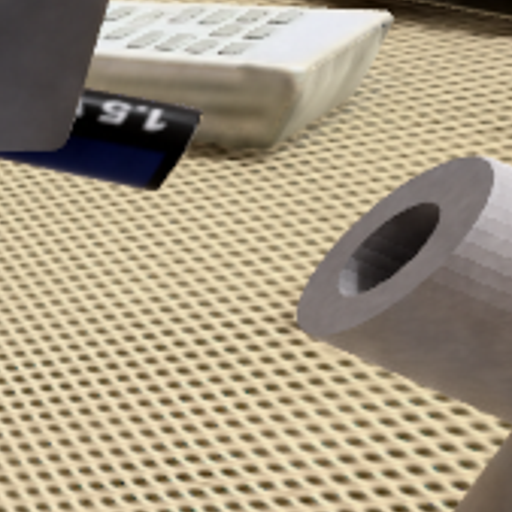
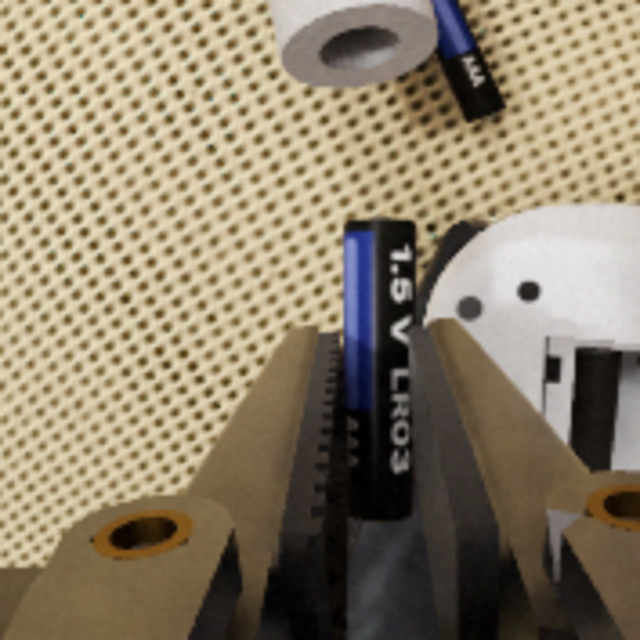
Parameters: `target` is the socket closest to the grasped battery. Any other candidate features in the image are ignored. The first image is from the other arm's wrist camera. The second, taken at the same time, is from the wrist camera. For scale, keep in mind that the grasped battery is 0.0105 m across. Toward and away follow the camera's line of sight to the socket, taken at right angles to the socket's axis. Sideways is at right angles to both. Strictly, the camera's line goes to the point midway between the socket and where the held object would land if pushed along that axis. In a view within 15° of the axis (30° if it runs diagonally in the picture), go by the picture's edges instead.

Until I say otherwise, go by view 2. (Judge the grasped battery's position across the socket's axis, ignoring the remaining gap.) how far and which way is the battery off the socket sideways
2.3 mm left
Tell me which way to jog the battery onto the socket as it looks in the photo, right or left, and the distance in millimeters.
Right, 2.3 millimeters
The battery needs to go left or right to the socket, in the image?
Right
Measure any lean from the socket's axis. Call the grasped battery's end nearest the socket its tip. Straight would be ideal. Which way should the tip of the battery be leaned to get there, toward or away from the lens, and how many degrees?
Away from the lens, 13°
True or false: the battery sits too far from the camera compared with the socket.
False
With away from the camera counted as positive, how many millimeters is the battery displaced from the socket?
-0.6 mm
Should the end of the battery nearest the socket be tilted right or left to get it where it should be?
left
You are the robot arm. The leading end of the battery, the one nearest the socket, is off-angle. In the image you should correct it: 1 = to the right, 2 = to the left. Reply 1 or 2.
2
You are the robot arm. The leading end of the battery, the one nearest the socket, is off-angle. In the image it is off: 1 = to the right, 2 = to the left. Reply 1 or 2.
1
